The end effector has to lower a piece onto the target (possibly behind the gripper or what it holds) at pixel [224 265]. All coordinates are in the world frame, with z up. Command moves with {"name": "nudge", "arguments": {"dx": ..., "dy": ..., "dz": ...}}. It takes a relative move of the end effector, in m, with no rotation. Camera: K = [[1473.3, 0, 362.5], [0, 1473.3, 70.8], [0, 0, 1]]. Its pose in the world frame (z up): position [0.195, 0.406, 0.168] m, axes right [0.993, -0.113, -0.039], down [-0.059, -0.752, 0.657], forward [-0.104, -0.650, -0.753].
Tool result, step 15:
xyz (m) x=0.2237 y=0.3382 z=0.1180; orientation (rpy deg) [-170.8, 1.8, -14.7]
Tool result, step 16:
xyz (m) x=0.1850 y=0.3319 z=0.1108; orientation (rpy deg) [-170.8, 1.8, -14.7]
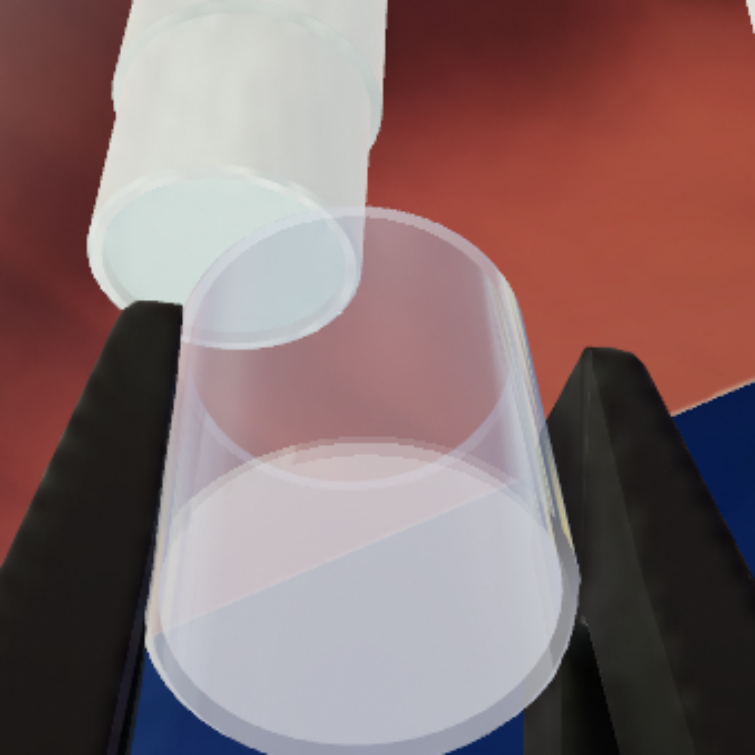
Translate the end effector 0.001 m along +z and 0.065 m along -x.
{"name": "nudge", "arguments": {"dx": -0.0650, "dy": 0.0000, "dz": 0.0010}}
